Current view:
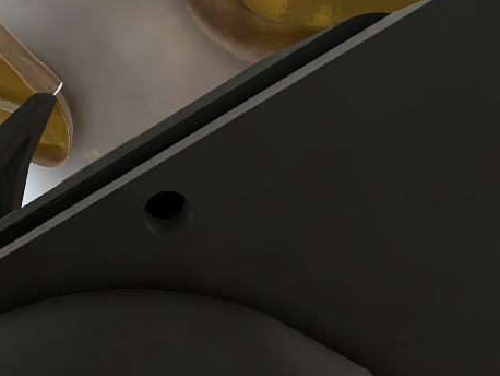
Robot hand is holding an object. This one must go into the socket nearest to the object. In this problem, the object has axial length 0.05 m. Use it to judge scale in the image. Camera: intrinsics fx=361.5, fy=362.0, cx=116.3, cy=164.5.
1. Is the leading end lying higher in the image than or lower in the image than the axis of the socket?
lower
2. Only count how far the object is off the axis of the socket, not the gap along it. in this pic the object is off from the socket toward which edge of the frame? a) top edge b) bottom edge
b
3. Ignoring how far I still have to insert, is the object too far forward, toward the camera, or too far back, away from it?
It's too far back.
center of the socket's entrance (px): (52, 91)
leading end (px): (89, 150)
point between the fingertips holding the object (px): (140, 231)
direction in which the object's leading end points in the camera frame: [-0.52, -0.85, -0.09]
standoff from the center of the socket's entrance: 22.0 mm
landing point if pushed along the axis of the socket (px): (44, 109)
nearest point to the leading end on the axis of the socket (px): (100, 136)
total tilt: 16 degrees
